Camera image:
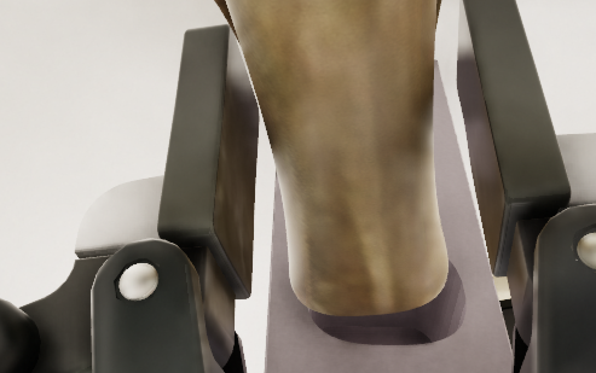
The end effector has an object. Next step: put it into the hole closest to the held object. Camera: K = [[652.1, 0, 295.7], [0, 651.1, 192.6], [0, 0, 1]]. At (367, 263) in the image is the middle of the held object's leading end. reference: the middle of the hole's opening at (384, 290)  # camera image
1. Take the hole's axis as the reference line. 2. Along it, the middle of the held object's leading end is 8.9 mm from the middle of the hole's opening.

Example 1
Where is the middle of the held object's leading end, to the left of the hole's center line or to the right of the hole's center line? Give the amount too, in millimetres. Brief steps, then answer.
Leading end at (367, 263), hole at (384, 290)
Gap along the axis ≈ 8.9 mm
Pushed straight in, it lands at (364, 288)
Its miss has a component of 20.1 px to the left
Scale that way ≈ 4.5 px/mm
Offset = 20.1 / 4.5 = 4.5 mm
=> left, 4.5 mm
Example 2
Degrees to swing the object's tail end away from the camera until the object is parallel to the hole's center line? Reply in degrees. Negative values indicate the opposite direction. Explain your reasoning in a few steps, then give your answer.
If it were straight, the object would be seen about 40° from end-on
It's seen about 30° from end-on
Its tail end leans 40 - 30 = 10° nearer to the camera, so its leading end points further from the camera
=> 10
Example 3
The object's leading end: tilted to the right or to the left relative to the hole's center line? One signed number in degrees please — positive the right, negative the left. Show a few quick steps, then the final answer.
Leading end at (367, 263)
50 mm back along its center line: (345, 100)
If it were straight, that would be at (389, 64)
The difference has a component of 37.4 px to the left
At about 6.34 px/mm, that's 37.4 / 6.34 = 5.9 mm
Its tail end leans asin(5.9 / 50) = 7° that way, so its leading end points to the right
=> 7
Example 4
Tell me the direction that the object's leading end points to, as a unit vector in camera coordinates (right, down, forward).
[0.15, 0.59, 0.79]
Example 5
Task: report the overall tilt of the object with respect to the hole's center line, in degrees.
13°
